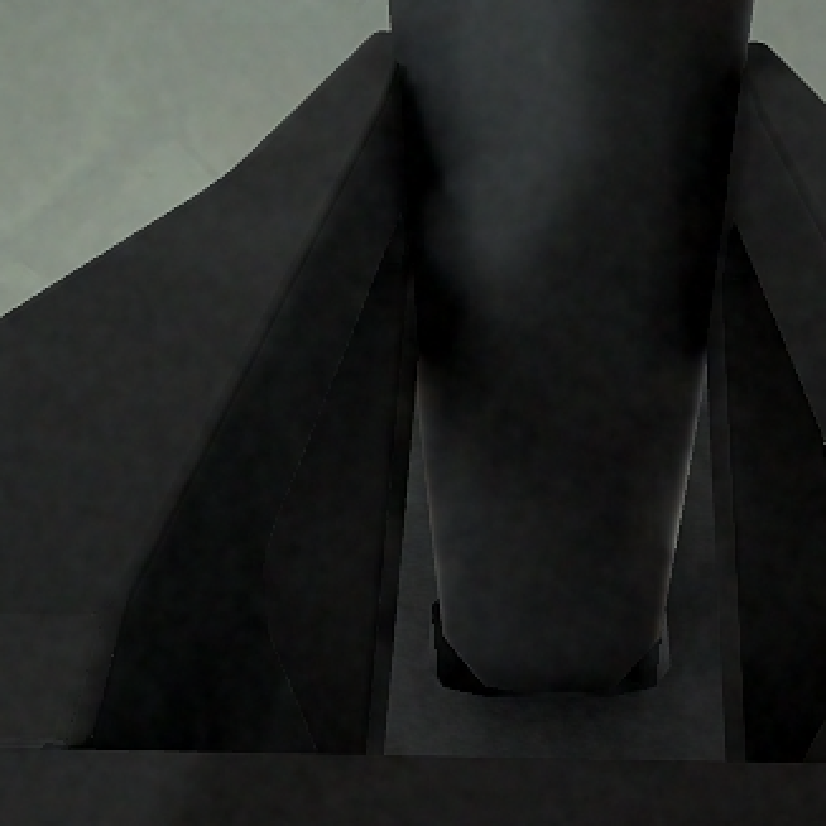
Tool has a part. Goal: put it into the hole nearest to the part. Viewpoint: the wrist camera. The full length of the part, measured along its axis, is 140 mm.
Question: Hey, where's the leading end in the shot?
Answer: (549, 660)

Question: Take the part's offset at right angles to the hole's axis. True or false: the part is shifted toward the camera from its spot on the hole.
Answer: True

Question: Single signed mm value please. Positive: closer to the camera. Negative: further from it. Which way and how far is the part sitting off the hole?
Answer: 6.1

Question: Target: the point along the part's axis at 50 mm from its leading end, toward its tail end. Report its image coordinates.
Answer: (563, 273)

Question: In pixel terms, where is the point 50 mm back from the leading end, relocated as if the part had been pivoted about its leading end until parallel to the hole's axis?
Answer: (555, 287)

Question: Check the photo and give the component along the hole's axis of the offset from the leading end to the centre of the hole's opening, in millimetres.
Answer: 2.2 mm

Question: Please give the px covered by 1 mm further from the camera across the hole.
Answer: 5.9

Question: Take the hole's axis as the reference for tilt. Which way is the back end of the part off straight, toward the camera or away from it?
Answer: Away from the camera, by 3°.

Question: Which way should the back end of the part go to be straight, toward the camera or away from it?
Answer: Toward the camera, by 3°.

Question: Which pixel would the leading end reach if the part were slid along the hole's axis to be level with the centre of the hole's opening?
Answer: (549, 673)

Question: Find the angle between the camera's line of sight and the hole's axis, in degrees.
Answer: 42°

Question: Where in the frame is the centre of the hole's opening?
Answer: (548, 635)
